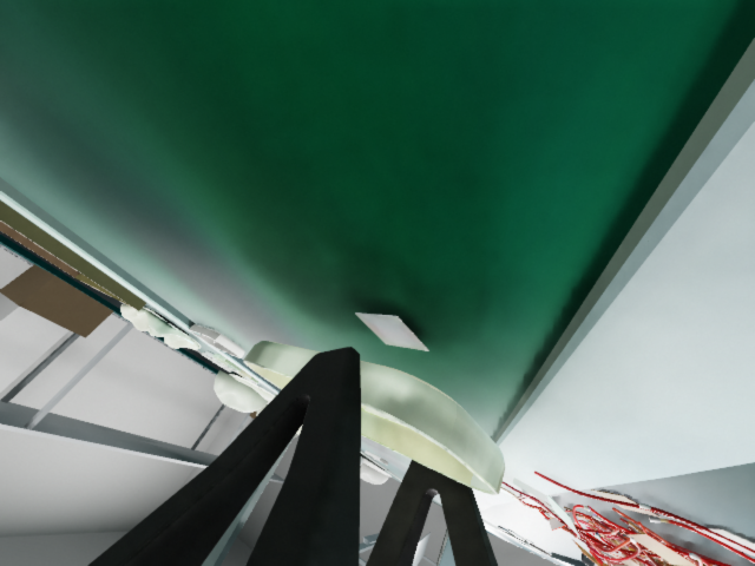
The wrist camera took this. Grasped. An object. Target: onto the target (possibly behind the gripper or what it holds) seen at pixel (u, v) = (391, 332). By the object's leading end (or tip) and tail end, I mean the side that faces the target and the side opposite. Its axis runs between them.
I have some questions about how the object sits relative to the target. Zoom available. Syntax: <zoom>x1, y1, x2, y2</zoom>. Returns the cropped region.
<zoom>260, 246, 580, 566</zoom>
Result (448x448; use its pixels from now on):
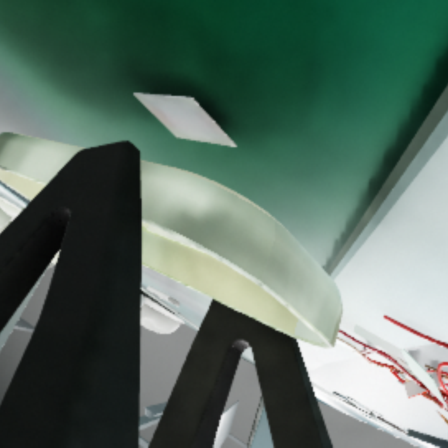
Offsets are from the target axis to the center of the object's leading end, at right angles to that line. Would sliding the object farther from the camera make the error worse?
Yes
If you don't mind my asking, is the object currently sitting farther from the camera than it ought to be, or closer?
farther
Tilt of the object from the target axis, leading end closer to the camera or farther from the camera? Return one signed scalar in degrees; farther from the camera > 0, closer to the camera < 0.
1
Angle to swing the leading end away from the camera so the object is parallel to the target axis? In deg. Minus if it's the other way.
-1
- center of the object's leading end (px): (140, 197)
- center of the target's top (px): (183, 120)
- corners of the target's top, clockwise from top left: (132, 93), (192, 97), (236, 147), (176, 138)
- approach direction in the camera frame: [0.44, -0.76, 0.48]
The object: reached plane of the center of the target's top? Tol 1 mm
no
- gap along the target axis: 23.3 mm
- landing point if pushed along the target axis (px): (178, 121)
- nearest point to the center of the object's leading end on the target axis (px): (144, 197)
